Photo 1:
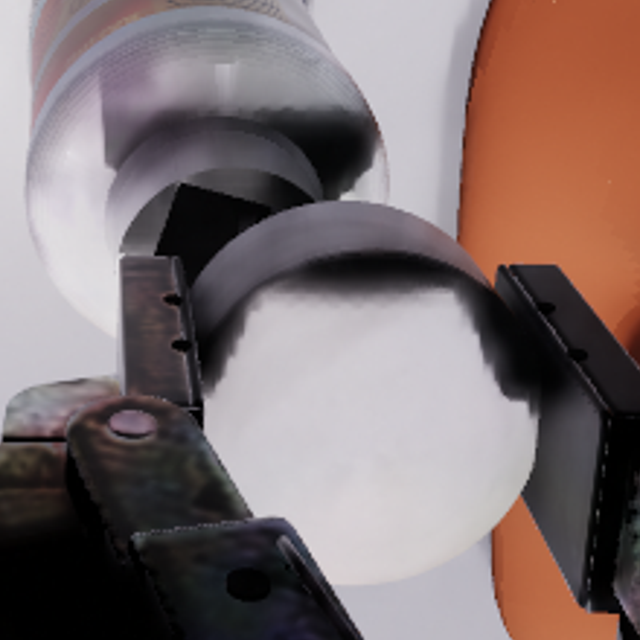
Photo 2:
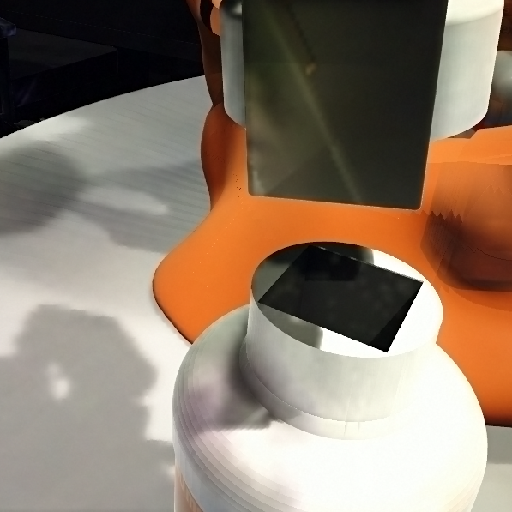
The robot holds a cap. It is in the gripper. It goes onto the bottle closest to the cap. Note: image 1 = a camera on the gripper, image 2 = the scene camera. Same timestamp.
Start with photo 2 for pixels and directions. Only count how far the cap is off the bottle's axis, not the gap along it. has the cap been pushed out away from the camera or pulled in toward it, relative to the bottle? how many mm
pushed out away from the camera, 8.9 mm
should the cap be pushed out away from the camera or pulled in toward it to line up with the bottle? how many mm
pulled in toward the camera, 8.9 mm
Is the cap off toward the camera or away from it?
away
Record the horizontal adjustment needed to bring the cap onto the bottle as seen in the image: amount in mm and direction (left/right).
4.1 mm right
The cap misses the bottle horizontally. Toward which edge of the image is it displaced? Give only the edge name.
left
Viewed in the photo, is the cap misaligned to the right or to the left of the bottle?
Left
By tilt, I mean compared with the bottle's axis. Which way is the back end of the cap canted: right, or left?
It's canted left.
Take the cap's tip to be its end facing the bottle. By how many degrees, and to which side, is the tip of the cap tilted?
6° to the right
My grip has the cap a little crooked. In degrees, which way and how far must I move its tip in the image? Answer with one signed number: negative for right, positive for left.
6°
